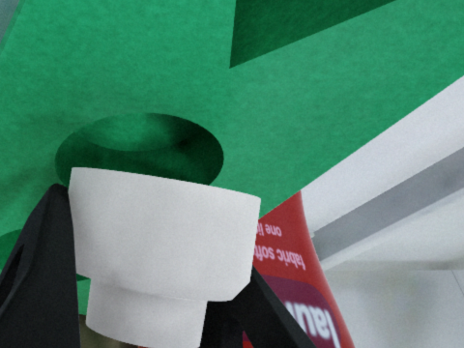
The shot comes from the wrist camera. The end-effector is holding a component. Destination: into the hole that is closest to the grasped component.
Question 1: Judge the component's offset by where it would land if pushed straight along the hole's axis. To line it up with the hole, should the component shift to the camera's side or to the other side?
the other side
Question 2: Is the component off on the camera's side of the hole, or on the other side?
the camera's side
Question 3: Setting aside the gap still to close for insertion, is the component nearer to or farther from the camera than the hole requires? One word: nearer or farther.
nearer
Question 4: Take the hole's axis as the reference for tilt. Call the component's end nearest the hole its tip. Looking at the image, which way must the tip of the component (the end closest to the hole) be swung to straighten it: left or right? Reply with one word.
left
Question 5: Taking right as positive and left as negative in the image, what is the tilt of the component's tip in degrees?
11°
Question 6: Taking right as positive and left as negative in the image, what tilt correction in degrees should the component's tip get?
-11°
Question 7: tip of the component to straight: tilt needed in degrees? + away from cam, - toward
+27°
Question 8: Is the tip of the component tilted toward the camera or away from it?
toward
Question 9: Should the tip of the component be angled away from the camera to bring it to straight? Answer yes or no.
yes
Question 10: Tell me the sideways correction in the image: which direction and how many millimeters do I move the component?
Left, 6.4 mm
